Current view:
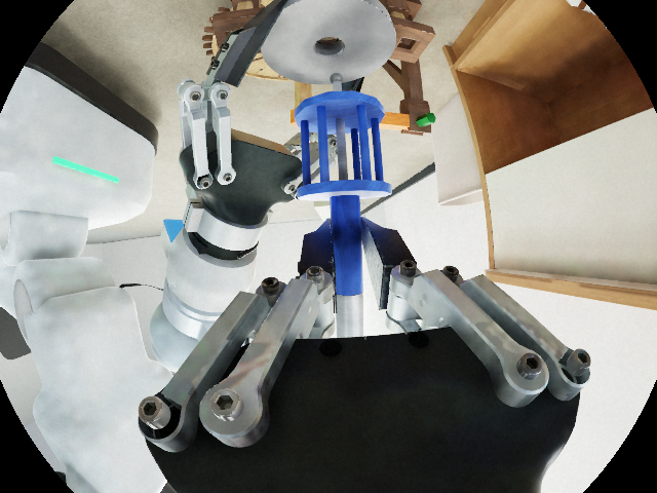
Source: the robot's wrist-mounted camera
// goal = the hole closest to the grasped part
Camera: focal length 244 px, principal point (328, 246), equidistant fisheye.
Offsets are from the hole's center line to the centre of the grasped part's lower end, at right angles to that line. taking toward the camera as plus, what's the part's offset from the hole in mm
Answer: -9.4 mm
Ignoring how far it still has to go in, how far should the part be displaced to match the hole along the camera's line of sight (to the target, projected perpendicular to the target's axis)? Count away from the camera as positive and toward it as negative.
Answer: -9.4 mm
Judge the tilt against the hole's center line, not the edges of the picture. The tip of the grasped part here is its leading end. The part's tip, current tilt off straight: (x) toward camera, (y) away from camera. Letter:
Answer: x
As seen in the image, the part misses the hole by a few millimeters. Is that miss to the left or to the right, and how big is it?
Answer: To the right, 2.2 mm
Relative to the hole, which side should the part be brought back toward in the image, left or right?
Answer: Left
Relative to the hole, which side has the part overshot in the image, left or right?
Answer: Right
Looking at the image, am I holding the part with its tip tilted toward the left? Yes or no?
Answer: No
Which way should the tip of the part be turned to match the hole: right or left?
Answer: Left
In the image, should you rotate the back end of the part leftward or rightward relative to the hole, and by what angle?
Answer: Rightward, 1.9°
